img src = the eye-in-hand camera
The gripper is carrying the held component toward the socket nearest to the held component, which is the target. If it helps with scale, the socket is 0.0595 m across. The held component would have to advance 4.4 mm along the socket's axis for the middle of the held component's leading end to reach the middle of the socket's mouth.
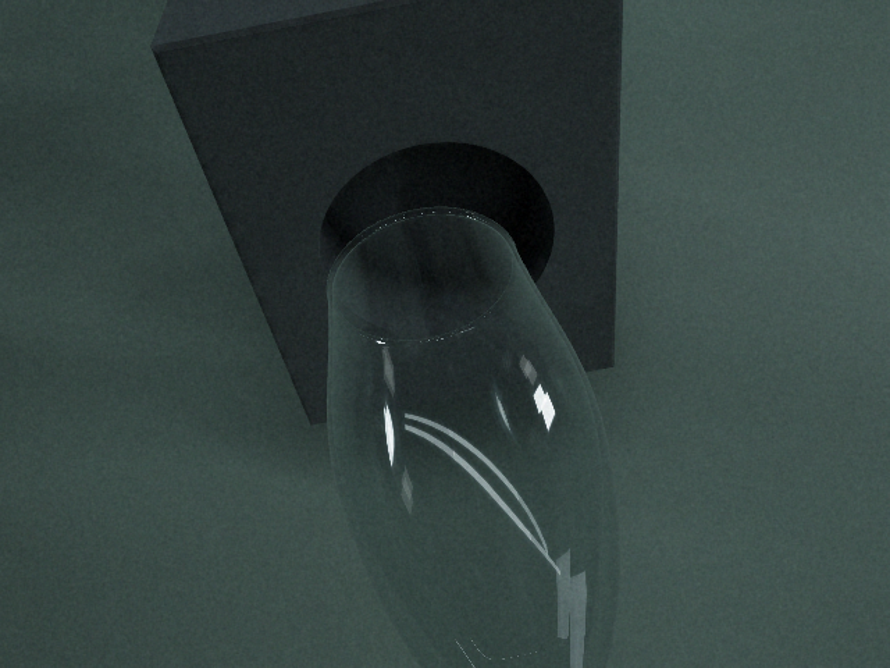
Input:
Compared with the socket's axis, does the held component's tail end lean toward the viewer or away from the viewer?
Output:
away
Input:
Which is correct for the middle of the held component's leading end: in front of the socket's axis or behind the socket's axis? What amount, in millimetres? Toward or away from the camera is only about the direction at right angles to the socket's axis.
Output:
5.5 mm behind
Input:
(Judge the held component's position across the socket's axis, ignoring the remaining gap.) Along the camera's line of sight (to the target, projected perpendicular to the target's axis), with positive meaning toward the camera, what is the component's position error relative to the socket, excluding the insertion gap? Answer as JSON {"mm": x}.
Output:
{"mm": -5.5}
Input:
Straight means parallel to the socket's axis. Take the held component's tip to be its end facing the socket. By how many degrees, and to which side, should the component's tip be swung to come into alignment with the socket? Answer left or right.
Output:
3.2 degrees, right
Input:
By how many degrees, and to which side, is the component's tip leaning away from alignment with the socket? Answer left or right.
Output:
3.2 degrees, left
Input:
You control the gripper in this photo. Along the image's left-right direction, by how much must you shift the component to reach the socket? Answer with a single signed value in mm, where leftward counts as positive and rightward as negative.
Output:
-5.0 mm
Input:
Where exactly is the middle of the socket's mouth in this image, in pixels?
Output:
(438, 248)
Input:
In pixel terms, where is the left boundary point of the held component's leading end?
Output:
(328, 302)
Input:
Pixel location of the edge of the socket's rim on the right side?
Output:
(554, 227)
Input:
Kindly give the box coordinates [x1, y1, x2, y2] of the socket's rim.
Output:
[318, 142, 554, 334]
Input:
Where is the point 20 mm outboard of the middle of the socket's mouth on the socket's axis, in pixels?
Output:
(448, 300)
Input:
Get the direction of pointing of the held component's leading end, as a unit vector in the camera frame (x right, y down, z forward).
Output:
[-0.20, -0.76, 0.61]
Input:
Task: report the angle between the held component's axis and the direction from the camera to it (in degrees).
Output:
47.7
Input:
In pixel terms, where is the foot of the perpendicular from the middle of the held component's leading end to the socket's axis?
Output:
(440, 259)
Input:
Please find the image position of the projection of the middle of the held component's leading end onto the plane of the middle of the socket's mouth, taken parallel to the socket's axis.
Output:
(422, 269)
